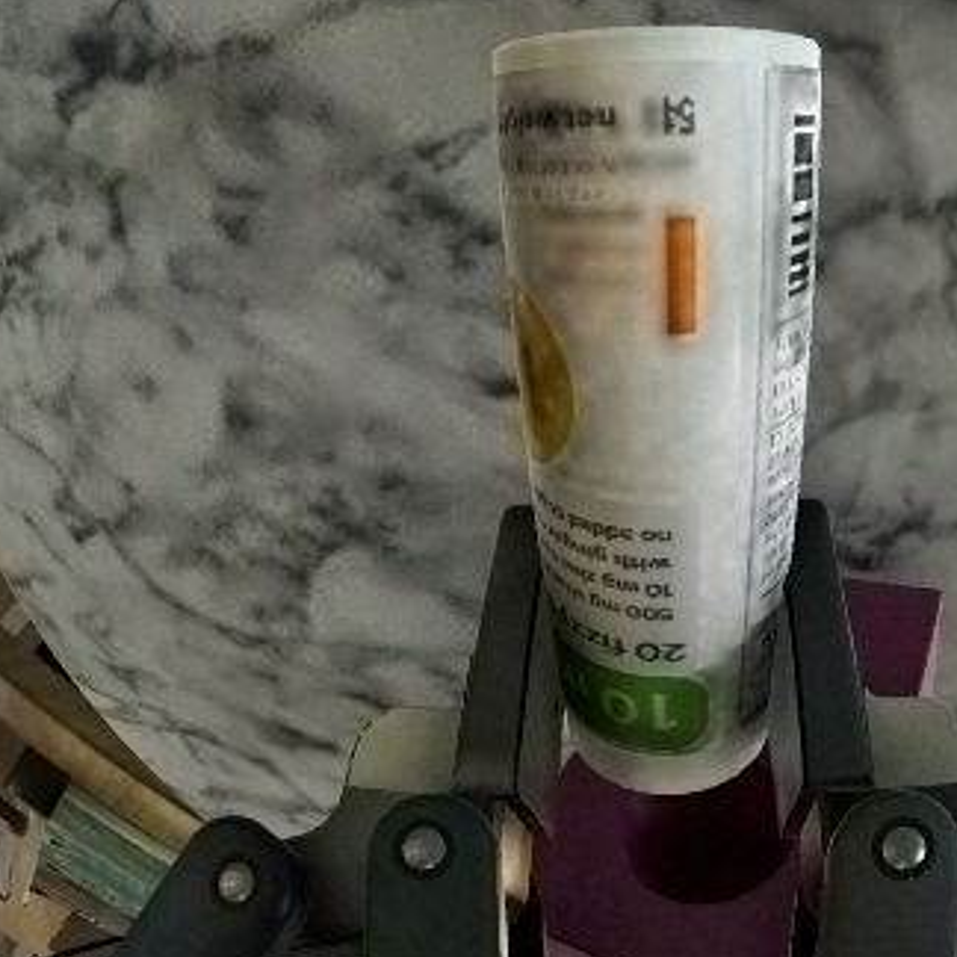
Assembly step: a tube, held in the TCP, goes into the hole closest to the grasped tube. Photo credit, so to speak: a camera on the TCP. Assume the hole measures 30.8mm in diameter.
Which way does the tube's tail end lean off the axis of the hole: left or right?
right
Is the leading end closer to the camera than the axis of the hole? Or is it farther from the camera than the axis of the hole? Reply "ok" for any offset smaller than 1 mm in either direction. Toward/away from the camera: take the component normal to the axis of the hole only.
ok
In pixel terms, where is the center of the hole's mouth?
(706, 824)
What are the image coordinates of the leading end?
(669, 711)
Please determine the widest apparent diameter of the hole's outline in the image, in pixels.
178 px
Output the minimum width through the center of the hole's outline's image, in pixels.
147 px
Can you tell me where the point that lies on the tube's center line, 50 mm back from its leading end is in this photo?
(662, 373)
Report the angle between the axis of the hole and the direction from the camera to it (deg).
31°
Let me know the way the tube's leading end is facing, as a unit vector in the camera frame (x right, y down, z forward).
[0.02, 0.84, 0.54]
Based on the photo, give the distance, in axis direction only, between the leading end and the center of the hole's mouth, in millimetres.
32.1 mm
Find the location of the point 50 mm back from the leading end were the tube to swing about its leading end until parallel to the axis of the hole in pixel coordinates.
(577, 384)
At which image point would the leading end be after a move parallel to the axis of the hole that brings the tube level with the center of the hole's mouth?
(702, 824)
